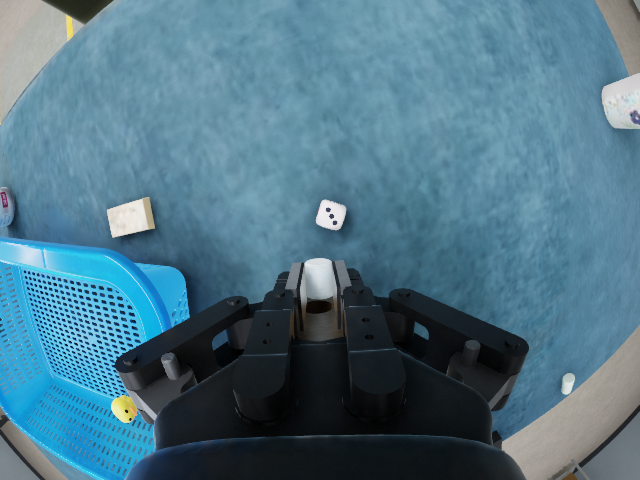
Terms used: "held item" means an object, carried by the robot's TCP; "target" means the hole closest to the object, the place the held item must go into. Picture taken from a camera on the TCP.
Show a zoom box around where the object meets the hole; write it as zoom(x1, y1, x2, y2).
zoom(270, 250, 370, 350)
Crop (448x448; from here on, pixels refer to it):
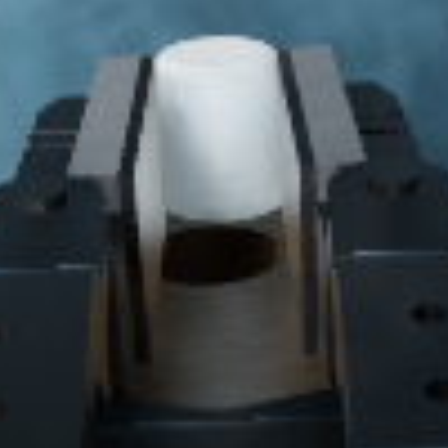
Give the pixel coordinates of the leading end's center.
(223, 195)
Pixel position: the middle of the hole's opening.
(211, 254)
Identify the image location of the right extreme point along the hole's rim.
(281, 250)
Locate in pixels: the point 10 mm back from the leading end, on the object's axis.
(219, 120)
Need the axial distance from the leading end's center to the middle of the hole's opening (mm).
9.0
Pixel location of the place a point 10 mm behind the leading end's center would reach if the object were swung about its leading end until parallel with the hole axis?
(219, 120)
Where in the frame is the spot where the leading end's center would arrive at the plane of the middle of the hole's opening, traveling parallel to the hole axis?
(226, 260)
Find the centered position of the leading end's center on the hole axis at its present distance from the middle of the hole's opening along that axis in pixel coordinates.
(207, 189)
